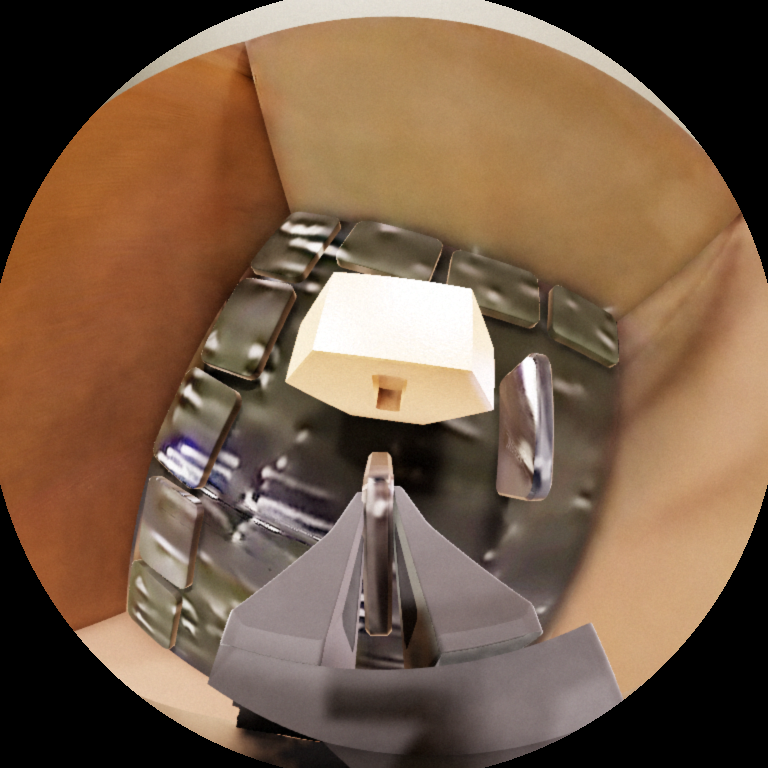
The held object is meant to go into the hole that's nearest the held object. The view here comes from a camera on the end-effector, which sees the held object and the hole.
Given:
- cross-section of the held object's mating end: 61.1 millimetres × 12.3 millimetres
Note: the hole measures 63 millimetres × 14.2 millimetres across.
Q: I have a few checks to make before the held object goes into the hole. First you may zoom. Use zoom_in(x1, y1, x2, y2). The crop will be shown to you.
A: zoom_in(120, 300, 570, 750)
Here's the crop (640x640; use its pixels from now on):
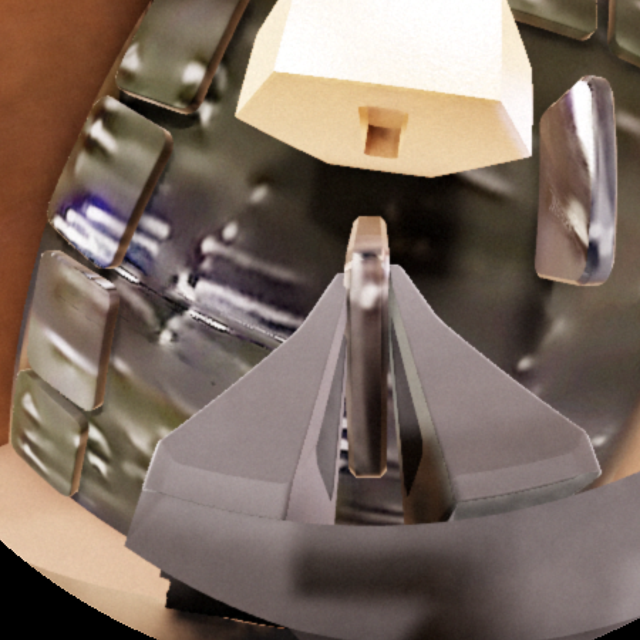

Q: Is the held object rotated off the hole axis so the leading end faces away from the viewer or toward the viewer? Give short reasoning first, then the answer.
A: If it were straight, the held object would be seen about 89° from end-on
It's seen about 103° from end-on
Its tail end leans 103 - 89 = 14° away from the viewer, so its leading end points toward the viewer
Answer: toward

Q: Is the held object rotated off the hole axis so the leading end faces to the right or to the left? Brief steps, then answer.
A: Leading end at [368, 228]
50 mm back along its center line: [369, 359]
If it were straight, that would be at [347, 373]
The difference has a component of 20.0 px to the right
At about 2.94 px/mm, that's 20.0 / 2.94 = 6.8 mm
Its tail end leans asin(6.8 / 50) = 8° that way, so its leading end points to the left
Answer: left
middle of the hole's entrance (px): [382, 138]
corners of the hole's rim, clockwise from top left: [357, 104], [411, 111], [397, 159], [363, 154]
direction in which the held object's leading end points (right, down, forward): [0.00, -1.00, 0.05]
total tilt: 16°
